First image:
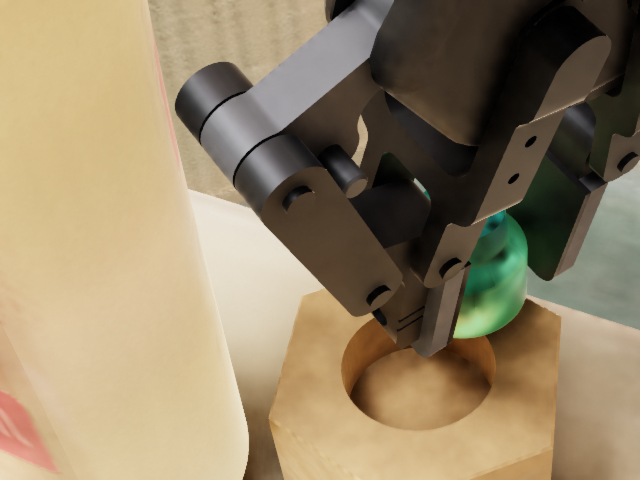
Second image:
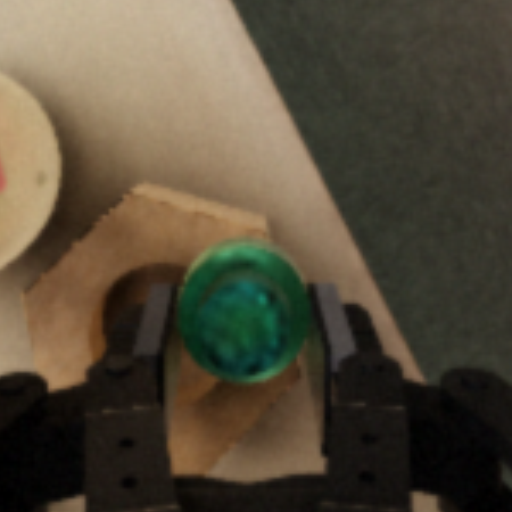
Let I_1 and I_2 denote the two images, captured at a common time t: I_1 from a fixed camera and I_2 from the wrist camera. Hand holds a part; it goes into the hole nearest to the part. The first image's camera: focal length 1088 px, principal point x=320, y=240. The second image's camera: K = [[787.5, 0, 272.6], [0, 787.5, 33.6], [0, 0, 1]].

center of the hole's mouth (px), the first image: x=417, y=365
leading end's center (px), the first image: x=461, y=289
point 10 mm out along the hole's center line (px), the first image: x=415, y=339
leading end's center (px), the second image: x=244, y=299
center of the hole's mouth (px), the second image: x=160, y=336
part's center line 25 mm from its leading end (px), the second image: x=243, y=325
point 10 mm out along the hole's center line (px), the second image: x=155, y=347
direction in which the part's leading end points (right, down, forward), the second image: [-0.03, 0.11, 0.99]
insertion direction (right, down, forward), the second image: [-0.02, 0.11, 0.99]
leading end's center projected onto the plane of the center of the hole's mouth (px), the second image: x=244, y=297
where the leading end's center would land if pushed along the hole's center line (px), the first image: x=461, y=297
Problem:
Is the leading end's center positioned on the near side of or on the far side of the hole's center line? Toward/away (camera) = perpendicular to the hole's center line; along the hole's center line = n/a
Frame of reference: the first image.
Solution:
far side
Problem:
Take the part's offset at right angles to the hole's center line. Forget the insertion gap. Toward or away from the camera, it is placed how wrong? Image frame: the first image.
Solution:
Too far away from the camera
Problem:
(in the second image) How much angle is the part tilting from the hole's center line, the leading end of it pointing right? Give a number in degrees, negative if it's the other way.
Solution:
-0.7
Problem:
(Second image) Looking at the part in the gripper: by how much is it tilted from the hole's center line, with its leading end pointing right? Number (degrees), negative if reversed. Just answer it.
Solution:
-0.7
